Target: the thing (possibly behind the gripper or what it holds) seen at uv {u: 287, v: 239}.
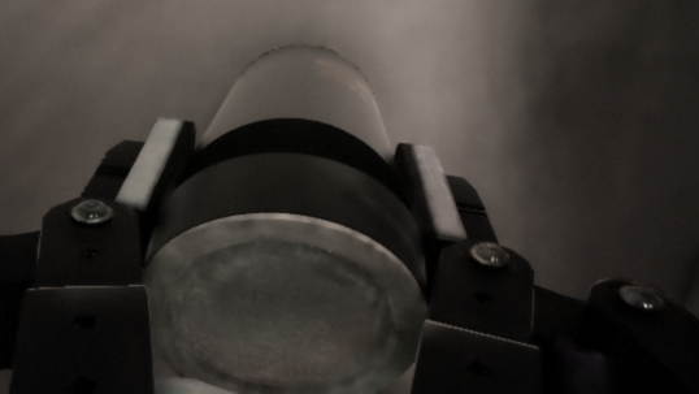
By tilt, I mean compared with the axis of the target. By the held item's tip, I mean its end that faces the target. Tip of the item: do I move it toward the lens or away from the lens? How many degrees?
Away from the lens, 23°
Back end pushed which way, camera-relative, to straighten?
Toward the camera.
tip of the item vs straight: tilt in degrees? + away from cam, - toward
-23°
